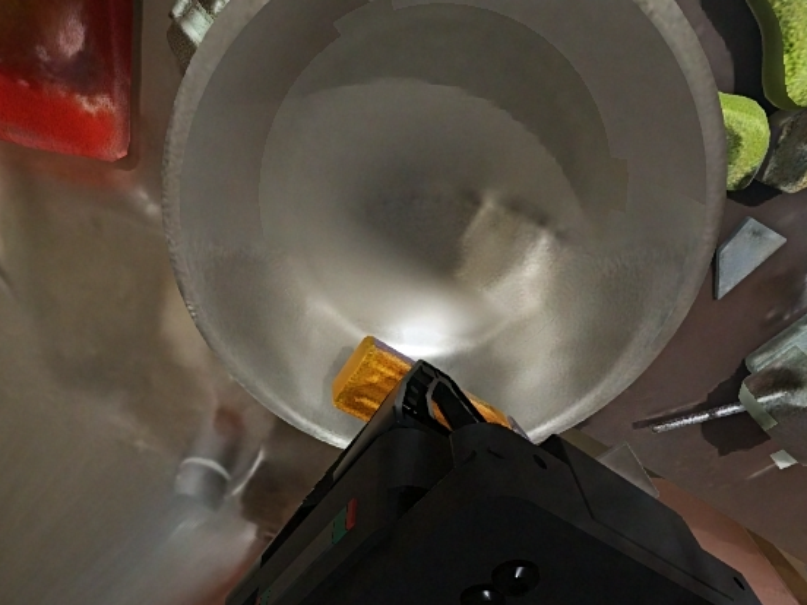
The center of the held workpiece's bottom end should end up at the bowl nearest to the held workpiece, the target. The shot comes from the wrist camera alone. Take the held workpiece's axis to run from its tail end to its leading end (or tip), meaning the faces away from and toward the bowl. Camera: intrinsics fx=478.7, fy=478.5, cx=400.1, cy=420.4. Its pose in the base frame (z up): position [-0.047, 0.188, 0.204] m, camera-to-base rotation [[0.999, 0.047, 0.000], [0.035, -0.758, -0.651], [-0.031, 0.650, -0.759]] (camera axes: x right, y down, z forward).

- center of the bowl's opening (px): [435, 280]
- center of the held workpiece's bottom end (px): [443, 411]
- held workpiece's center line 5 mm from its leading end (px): [445, 420]
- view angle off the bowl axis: 24.3 degrees
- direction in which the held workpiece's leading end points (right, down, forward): [-0.14, -0.61, 0.78]
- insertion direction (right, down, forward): [0.03, -0.65, 0.76]
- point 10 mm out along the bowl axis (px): [436, 294]
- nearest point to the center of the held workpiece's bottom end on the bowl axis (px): [436, 298]
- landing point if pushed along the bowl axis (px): [441, 391]

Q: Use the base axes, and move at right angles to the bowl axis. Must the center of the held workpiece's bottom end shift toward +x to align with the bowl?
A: no

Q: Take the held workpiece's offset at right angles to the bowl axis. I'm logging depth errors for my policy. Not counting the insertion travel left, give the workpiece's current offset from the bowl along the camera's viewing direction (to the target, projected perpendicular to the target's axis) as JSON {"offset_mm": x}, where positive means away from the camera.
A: {"offset_mm": 45.2}

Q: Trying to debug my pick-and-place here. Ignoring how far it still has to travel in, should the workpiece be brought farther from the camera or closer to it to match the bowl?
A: Closer

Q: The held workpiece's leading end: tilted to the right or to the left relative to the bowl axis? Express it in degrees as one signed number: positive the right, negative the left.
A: -9.7

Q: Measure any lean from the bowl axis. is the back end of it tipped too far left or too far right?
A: right

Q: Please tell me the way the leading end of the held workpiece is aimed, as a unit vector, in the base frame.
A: [-0.16, -0.05, -0.99]

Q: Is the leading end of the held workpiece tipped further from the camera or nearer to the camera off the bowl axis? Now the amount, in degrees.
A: 1.3 degrees further

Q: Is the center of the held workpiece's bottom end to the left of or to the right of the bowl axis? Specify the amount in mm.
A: 0.0 mm

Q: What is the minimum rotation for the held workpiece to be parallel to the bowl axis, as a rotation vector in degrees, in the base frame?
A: [3, -9, 0]
